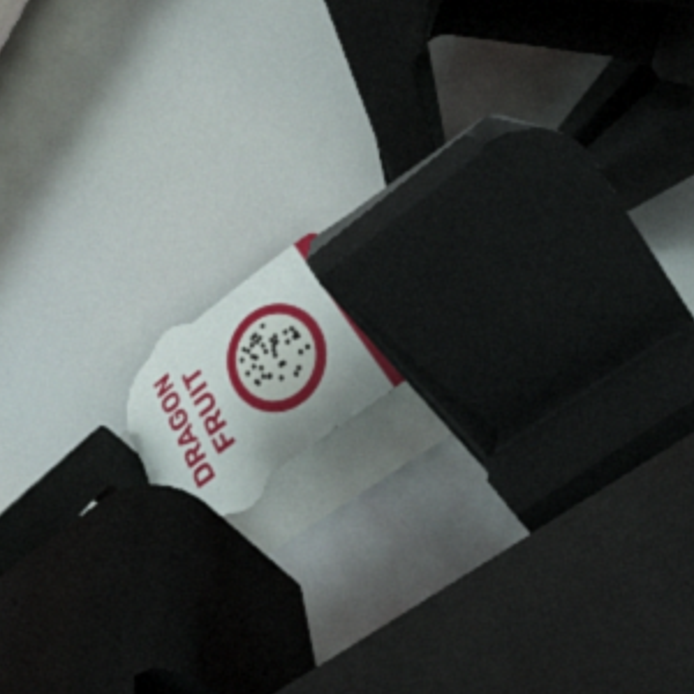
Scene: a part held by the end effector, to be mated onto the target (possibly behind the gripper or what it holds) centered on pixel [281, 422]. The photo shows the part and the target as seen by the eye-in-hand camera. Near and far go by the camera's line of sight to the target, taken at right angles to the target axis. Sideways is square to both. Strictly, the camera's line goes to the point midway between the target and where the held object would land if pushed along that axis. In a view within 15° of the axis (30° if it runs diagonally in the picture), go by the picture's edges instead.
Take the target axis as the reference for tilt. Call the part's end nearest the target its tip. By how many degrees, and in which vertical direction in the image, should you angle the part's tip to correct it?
12.7° up
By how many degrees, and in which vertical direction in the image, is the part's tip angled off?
12.7° down
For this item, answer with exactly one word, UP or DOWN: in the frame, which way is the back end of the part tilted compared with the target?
UP
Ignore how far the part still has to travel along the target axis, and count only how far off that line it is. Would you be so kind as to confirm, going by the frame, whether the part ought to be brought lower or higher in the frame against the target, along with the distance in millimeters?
Lower, 11.0 mm
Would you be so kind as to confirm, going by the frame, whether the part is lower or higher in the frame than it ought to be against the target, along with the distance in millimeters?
Higher, 11.0 mm
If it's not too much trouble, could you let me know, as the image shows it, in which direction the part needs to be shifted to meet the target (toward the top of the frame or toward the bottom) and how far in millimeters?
Toward the bottom of the frame, 11.0 mm
